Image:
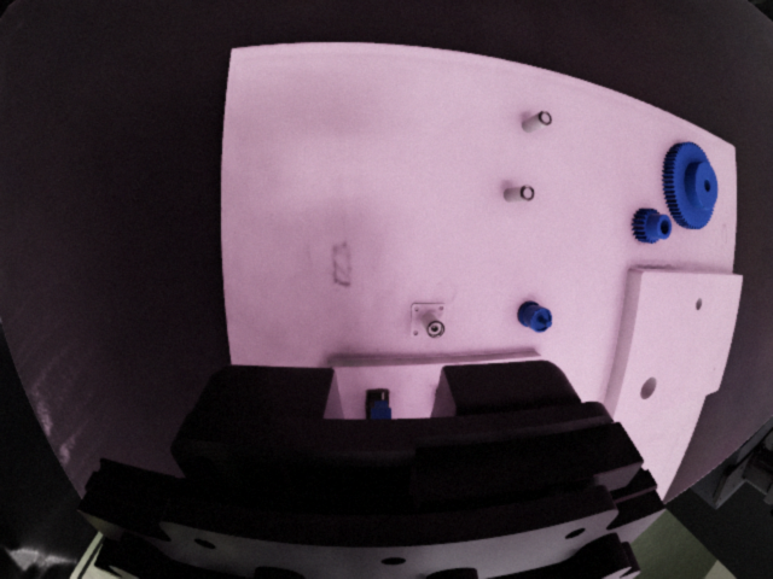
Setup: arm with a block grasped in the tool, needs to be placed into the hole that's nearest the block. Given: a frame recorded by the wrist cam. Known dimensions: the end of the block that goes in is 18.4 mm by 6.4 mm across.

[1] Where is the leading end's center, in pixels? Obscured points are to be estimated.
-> (381, 415)
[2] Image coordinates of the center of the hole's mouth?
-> (377, 409)
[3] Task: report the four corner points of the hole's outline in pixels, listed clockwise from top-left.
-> (369, 392), (384, 392), (384, 424), (369, 425)
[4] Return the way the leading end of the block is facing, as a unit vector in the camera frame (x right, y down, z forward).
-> [-0.03, -0.19, 0.98]
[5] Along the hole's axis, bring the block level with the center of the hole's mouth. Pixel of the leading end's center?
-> (381, 412)
